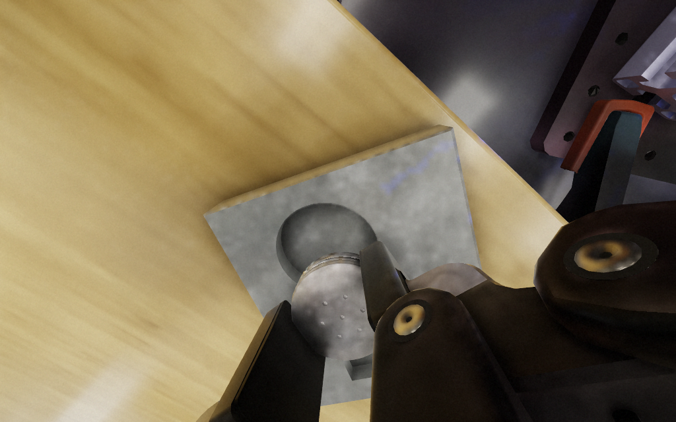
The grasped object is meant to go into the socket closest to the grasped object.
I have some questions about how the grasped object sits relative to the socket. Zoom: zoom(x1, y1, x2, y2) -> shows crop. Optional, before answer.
zoom(250, 190, 470, 410)
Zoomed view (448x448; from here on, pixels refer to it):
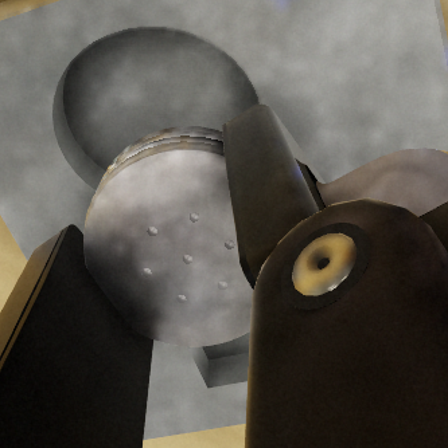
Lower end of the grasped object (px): x=190, y=221
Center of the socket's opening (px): x=155, y=125
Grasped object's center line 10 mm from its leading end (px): x=188, y=256
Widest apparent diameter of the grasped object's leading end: 197 px
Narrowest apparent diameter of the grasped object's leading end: 183 px
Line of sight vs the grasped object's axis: 27.3°
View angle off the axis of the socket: 31.4°
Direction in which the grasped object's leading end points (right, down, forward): [0.06, -0.15, 0.99]
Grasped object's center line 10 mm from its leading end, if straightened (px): x=187, y=270
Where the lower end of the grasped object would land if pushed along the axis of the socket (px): x=194, y=173

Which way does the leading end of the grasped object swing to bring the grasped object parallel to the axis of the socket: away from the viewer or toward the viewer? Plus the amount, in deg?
Toward, 13.2°

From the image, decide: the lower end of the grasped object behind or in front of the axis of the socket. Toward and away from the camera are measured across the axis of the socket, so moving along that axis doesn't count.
Behind

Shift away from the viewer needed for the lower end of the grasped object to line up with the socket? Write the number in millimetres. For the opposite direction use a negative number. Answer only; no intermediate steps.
-8.6
